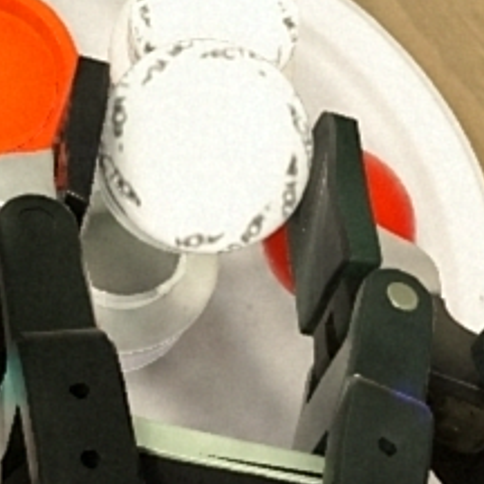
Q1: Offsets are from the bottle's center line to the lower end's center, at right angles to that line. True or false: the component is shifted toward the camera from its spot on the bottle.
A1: False
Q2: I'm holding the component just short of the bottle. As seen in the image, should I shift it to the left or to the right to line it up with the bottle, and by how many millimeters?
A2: To the left, 7 mm
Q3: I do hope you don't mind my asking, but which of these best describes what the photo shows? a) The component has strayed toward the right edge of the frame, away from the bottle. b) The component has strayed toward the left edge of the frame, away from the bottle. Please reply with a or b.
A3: a
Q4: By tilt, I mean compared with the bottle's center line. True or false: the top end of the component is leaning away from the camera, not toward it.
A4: False
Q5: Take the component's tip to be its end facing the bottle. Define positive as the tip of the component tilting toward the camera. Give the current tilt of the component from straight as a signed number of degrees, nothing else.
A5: -8
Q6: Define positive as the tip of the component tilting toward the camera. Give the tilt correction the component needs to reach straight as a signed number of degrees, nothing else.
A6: 8
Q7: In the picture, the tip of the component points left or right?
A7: left
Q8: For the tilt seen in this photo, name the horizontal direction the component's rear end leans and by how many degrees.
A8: Right, 7°
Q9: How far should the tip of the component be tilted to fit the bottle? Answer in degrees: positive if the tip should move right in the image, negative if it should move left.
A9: +7°
